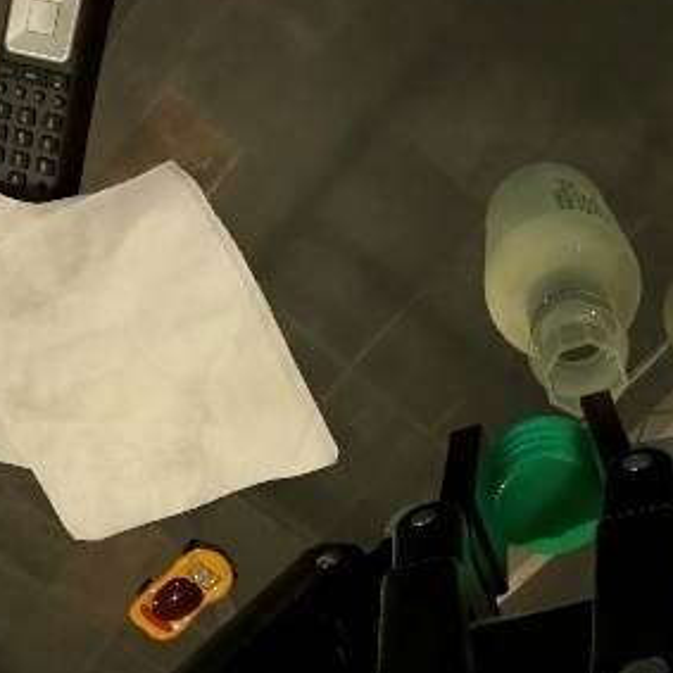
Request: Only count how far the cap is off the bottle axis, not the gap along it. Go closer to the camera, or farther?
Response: Closer.
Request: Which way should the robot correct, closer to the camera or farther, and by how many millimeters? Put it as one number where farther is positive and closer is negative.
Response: -12.7 mm
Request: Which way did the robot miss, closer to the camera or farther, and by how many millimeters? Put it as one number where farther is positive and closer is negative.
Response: +12.7 mm
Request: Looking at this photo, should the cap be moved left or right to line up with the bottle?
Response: It should be moved right.
